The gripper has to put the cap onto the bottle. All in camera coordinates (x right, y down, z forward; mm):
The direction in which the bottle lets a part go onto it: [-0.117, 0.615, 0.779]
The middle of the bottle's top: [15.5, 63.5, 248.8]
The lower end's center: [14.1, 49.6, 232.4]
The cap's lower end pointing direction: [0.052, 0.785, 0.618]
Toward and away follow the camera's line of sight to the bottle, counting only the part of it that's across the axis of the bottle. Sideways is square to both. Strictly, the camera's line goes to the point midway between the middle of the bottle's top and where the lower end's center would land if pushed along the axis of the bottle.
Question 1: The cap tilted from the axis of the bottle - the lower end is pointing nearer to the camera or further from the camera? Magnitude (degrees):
Nearer, 9°
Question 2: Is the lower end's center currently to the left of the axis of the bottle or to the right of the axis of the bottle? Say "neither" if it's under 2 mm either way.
Left
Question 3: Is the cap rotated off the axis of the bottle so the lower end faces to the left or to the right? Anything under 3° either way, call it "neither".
Right
